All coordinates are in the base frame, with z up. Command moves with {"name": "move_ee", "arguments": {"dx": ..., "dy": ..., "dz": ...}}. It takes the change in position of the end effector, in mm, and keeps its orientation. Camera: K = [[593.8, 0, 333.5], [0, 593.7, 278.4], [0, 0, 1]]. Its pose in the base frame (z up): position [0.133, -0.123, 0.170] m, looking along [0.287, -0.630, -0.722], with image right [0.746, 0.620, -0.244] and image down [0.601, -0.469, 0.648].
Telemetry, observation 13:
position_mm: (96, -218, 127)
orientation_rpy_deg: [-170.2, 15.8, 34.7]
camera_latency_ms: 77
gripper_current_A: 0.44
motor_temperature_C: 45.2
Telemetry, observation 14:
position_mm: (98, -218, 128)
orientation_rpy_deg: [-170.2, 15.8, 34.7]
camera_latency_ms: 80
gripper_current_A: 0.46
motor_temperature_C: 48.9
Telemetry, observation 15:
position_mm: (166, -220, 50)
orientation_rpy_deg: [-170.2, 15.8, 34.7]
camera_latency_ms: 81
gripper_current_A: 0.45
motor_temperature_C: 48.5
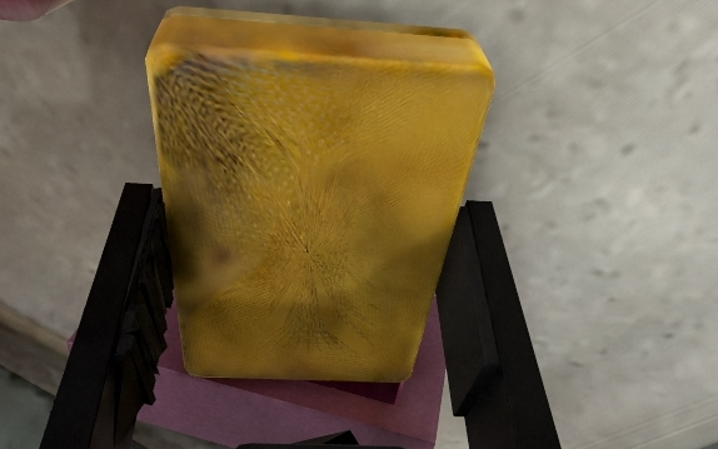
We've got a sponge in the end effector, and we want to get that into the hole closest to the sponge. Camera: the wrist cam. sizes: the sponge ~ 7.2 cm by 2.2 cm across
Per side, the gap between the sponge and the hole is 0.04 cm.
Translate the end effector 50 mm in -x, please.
{"name": "move_ee", "arguments": {"dx": -50, "dy": 0, "dz": 0}}
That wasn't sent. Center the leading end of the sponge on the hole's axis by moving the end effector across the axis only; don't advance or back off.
{"name": "move_ee", "arguments": {"dx": -1, "dy": 0, "dz": -3}}
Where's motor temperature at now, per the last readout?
48.5 C
